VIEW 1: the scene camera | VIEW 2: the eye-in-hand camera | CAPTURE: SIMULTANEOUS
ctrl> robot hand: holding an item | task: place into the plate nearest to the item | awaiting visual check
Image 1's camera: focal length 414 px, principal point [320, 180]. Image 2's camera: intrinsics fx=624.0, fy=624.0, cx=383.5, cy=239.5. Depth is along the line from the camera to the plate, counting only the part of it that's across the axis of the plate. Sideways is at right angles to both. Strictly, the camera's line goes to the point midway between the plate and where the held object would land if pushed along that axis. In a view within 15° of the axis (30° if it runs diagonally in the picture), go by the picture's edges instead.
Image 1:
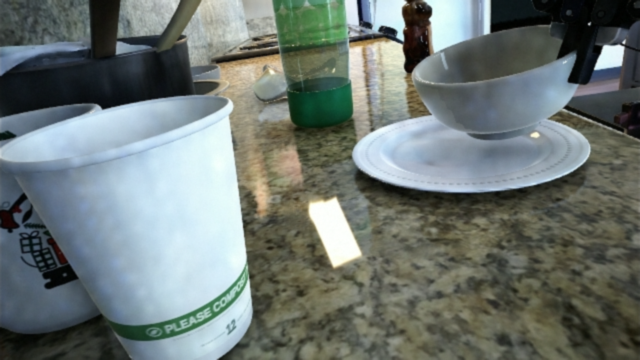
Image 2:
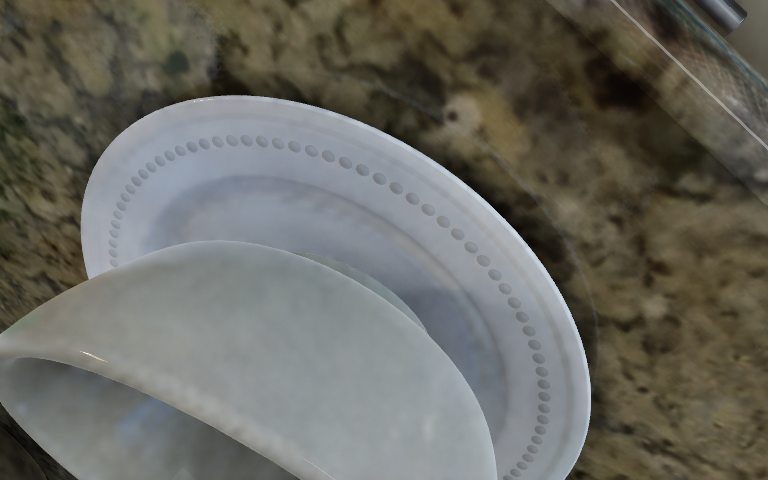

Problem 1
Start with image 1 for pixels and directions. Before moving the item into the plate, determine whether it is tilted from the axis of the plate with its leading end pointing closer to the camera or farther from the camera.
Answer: farther
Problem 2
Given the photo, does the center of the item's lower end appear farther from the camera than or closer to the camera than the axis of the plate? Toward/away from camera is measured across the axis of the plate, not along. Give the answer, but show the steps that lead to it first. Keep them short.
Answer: Image 1: leading end at [501, 124], plate at [466, 143]
Image 2: leading end at [340, 326], plate at [317, 355]
Let g be the gap along the axis, d the offset away from image 1's camera, and s the offset to the right in image 1
s ≈ 28.5 mm
In image 1 it looks 15.6 mm out along the axis: 0.94 g + 0.34 d - 0.01 s = 15.6
In image 2 it looks 0.9 mm across the axis (right is positive): -0.85 d + 0.52 s = 0.9
Solving: g = 11.0 mm, d = 16.4 mm
Answer: farther
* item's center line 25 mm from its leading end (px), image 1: [498, 97]
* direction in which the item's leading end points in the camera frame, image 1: [0.30, 0.85, 0.44]
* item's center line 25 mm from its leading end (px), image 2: [299, 394]
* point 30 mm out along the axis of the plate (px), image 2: [274, 421]
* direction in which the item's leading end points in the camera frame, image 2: [0.41, -0.66, 0.63]
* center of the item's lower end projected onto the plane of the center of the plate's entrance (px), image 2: [355, 303]
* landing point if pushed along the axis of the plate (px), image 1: [501, 136]
